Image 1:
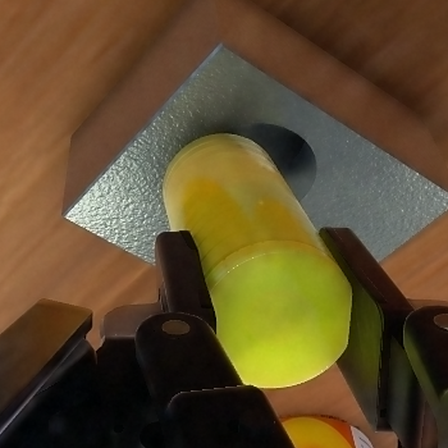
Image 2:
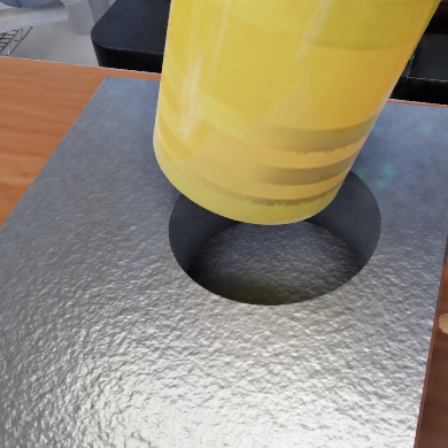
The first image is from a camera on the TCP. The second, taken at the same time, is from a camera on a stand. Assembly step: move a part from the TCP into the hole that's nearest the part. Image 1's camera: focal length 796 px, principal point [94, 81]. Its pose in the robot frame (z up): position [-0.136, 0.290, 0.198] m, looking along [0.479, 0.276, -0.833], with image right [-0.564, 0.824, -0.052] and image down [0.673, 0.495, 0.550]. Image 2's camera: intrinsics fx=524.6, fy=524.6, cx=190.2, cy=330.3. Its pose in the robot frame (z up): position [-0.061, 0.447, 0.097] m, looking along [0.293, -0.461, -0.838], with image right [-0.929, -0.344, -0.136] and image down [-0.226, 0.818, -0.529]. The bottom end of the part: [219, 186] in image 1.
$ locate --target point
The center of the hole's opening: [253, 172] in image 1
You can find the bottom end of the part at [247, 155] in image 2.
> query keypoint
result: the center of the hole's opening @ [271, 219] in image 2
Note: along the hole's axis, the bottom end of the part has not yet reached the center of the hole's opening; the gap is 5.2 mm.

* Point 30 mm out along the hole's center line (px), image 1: [269, 258]
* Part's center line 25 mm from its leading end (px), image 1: [239, 232]
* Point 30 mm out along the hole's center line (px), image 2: [269, 16]
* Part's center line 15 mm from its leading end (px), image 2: [277, 62]
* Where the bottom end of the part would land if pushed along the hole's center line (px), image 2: [249, 181]
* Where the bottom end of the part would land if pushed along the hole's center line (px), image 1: [218, 173]

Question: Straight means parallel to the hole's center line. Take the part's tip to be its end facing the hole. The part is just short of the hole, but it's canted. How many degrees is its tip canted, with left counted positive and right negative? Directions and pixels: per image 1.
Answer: +8°

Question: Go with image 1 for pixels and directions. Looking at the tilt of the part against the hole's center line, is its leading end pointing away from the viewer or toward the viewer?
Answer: Away

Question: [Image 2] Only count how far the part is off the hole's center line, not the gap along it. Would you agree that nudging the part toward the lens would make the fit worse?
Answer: No

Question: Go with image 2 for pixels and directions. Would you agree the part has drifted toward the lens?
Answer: No
